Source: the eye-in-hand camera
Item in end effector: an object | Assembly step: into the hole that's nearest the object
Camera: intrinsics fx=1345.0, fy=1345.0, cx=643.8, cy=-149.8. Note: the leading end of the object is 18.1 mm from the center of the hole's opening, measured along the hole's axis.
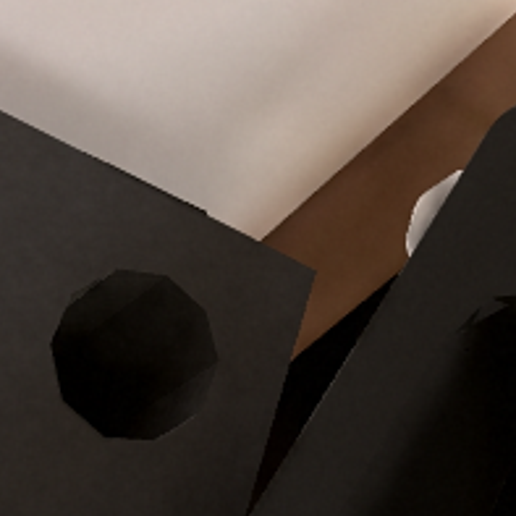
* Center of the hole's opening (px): (137, 352)
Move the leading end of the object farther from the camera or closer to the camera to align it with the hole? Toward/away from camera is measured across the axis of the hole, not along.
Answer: Closer
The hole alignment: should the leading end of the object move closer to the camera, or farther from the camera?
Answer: Closer
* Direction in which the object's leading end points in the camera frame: [-0.67, 0.50, 0.55]
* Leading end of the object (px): (431, 249)
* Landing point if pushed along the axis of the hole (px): (277, 345)
